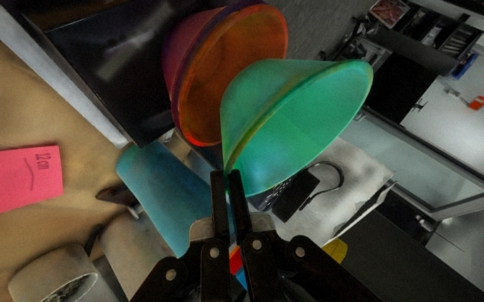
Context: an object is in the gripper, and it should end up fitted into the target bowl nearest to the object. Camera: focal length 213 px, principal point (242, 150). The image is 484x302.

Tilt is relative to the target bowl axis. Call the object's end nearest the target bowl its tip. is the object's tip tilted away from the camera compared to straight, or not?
yes
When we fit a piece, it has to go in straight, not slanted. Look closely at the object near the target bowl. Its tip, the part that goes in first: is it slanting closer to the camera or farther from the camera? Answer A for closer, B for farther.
B
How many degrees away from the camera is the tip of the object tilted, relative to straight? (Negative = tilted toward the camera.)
11°
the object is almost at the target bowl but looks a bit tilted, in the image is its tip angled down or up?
its tip is angled up.
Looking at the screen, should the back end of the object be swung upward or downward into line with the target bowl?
upward
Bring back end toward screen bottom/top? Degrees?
Toward screen top, 9°
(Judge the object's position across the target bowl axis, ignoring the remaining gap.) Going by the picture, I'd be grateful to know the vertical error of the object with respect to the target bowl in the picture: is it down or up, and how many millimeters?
Up, 1.5 mm
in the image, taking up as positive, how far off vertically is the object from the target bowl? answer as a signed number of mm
+1.5 mm
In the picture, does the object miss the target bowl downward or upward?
It misses upward in the picture.
